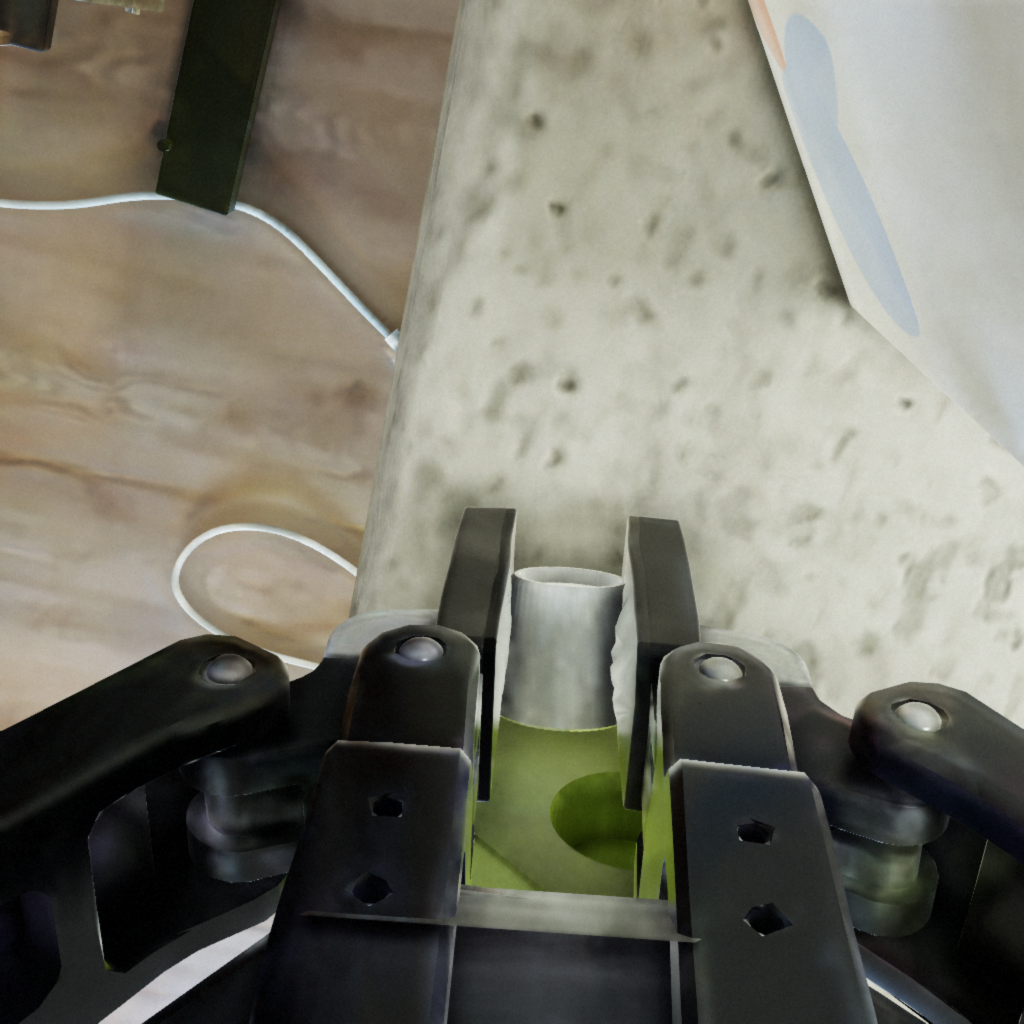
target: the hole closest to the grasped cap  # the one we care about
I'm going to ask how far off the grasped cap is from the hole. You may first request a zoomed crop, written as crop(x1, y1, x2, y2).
crop(360, 520, 860, 1020)
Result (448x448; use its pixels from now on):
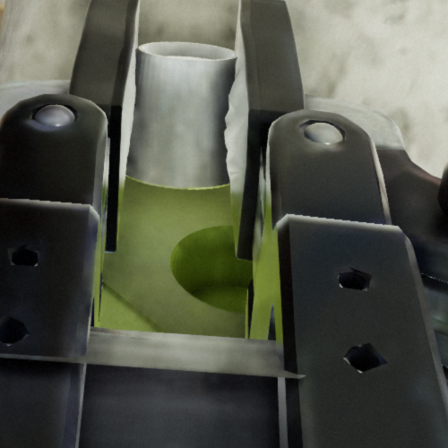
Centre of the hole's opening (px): x=242, y=267
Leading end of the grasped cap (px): x=178, y=172
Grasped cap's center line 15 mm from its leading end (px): x=185, y=71
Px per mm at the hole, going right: 7.3
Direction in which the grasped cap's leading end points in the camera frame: [-0.06, 0.99, 0.12]
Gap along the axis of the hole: 7.9 mm
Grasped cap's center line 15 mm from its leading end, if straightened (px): x=188, y=80
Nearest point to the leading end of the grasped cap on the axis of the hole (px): x=249, y=219
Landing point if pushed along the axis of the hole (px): x=174, y=218
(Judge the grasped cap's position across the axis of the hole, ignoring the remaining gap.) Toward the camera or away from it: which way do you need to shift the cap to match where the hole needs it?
Toward
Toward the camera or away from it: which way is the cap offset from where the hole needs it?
Away
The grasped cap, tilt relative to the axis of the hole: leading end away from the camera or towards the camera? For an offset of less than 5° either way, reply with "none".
Towards
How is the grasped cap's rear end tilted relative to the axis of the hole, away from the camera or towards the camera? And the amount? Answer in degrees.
Away, 15°
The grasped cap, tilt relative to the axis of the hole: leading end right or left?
Right
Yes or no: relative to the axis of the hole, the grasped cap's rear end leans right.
No
